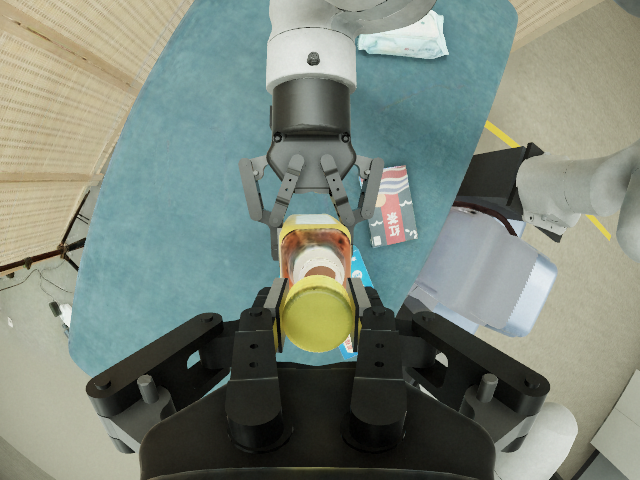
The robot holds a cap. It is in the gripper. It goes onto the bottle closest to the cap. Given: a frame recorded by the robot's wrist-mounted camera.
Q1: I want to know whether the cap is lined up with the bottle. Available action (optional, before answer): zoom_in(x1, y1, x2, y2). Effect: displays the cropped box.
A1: zoom_in(260, 230, 380, 350)
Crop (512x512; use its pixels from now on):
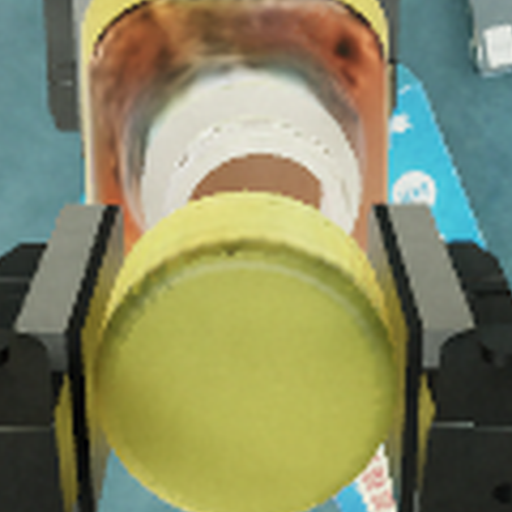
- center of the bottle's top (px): [259, 228]
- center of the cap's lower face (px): [246, 320]
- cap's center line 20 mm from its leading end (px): [245, 389]
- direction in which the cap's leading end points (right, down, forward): [0.00, -0.14, 0.99]
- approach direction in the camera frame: [-0.06, -0.15, 0.99]
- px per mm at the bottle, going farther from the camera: 6.9
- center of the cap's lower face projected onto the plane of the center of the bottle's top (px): [232, 231]
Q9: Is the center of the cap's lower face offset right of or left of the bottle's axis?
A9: left
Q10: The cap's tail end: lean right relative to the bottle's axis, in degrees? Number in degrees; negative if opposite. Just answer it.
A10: -3
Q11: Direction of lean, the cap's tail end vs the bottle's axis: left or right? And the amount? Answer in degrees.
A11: left, 3 degrees
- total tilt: 3 degrees
